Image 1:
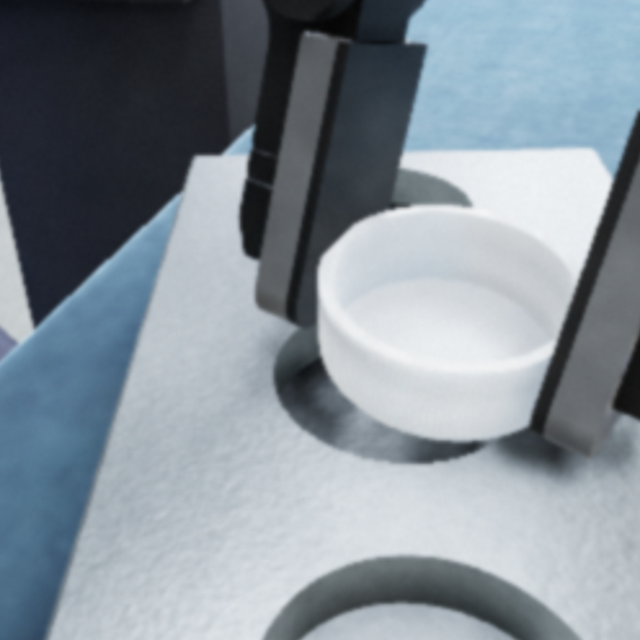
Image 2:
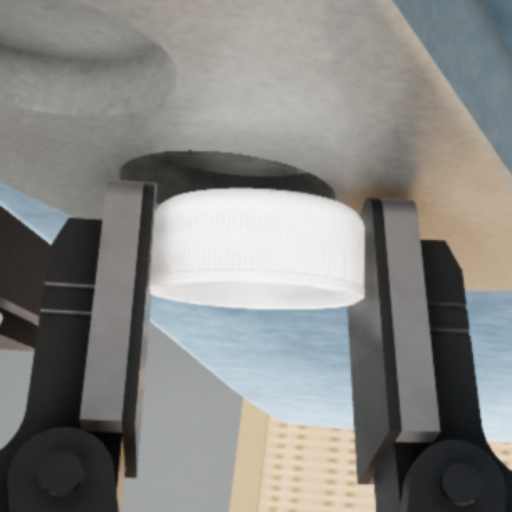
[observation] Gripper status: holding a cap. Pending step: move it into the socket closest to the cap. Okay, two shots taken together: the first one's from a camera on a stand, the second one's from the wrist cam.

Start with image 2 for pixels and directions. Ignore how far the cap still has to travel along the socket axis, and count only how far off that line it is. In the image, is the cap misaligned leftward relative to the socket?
No

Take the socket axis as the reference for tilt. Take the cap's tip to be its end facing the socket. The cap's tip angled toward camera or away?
toward

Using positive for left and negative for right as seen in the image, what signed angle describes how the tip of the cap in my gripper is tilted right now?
3°

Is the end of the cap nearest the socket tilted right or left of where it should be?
left

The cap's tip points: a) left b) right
a

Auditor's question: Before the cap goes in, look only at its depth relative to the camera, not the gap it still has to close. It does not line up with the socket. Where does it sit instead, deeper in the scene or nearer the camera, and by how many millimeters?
Nearer the camera, 2.3 mm
